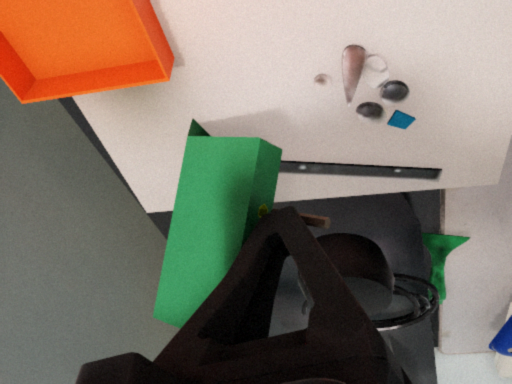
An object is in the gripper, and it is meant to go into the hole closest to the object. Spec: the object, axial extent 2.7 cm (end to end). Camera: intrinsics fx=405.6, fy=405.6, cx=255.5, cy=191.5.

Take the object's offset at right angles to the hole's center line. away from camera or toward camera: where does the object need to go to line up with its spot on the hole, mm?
toward camera, 4.0 mm

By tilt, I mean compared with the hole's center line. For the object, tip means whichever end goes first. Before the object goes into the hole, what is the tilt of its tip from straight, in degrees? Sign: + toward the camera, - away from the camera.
-7°

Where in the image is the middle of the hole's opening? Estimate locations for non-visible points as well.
[263, 211]

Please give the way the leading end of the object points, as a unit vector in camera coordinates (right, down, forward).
[-0.73, -0.10, 0.68]

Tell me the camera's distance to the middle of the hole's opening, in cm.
16.7 cm

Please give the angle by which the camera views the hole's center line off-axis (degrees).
56

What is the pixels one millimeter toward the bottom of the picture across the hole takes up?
2.4

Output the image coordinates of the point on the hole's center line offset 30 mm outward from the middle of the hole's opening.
[329, 221]

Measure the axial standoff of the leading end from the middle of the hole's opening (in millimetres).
2.4

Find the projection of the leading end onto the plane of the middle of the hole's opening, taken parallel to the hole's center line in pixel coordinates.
[268, 213]
